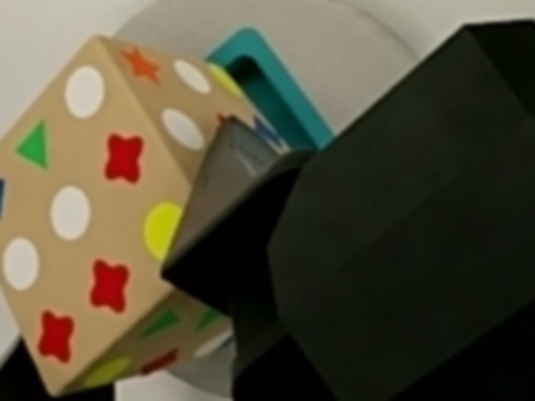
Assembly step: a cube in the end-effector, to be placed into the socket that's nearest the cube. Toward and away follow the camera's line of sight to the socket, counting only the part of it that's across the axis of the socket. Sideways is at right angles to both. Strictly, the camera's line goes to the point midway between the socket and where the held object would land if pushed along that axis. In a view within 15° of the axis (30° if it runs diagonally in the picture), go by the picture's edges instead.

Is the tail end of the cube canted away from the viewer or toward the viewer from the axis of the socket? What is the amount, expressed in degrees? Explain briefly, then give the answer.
If it were straight, the cube would be seen about 29° from end-on
It's seen about 33° from end-on
Its tail end leans 33 - 29 = 4° away from the viewer, so its leading end points toward the viewer
So: away, 4 degrees

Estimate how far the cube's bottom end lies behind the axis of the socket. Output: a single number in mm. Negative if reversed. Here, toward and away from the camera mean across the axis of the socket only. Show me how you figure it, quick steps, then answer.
Leading end at [216, 209], socket at [230, 191]
Gap along the axis ≈ 11.2 mm
Pushed straight in, it lands at [234, 202]
Its miss has a component of 0.3 px toward the viewer
Scale that way ≈ 3.1 px/mm
Offset = 0.3 / 3.1 = 0.1 mm
So: -0.1

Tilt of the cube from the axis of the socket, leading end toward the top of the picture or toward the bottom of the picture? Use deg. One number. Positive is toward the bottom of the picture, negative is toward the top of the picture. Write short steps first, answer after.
Leading end at [216, 209]
50 mm back along its center line: [91, 213]
If it were straight, that would be at [111, 248]
The difference has a component of 39.9 px toward the top of the picture
At about 4.64 px/mm, that's 39.9 / 4.64 = 8.6 mm
Its tail end leans asin(8.6 / 50) = 10° that way, so its leading end points toward the bottom of the picture
So: 10

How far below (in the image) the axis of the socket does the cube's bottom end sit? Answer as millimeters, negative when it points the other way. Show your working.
Leading end at [216, 209], socket at [230, 191]
Gap along the axis ≈ 11.2 mm
Pushed straight in, it lands at [234, 202]
Its miss has a component of 12.2 px toward the bottom of the picture
Scale that way ≈ 3.53 px/mm
Offset = 12.2 / 3.53 = 3.5 mm
So: 3.5

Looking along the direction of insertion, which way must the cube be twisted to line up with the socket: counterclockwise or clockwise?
clockwise
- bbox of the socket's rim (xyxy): [110, 45, 372, 331]
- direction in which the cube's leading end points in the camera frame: [0.55, 0.11, 0.83]
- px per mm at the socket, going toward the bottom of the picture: 3.5
